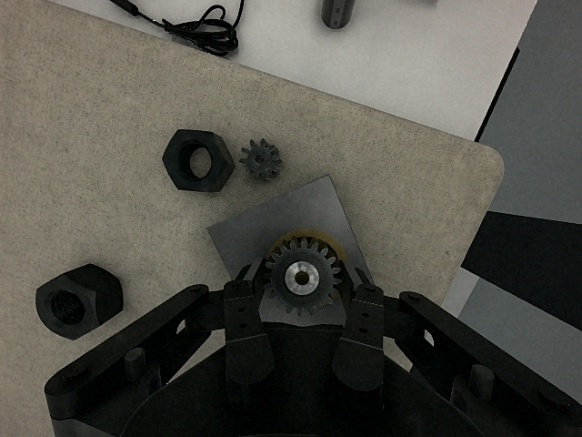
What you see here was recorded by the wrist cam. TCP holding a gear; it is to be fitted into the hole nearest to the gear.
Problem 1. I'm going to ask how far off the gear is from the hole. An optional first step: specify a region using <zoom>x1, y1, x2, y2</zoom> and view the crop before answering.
<zoom>230, 210, 360, 340</zoom>
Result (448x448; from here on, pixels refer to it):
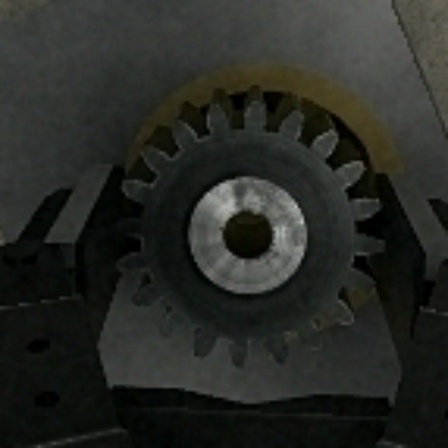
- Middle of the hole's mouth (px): x=262, y=205
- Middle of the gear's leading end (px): x=248, y=203
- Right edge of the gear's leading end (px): x=368, y=206
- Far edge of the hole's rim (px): x=261, y=316
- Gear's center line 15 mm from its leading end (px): x=247, y=226
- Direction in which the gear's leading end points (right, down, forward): [0.06, -0.07, 1.00]
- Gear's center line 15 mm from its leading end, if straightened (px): x=247, y=233
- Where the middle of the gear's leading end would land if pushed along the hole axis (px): x=248, y=195
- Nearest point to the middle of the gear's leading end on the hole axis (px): x=262, y=214
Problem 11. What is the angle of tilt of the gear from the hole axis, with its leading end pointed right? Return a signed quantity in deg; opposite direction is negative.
0
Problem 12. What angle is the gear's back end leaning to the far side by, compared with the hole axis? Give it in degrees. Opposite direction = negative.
-5
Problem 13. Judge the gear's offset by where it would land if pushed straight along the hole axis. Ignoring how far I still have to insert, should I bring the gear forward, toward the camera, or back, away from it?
I should bring it back.
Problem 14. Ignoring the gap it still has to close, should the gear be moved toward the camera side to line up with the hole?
No
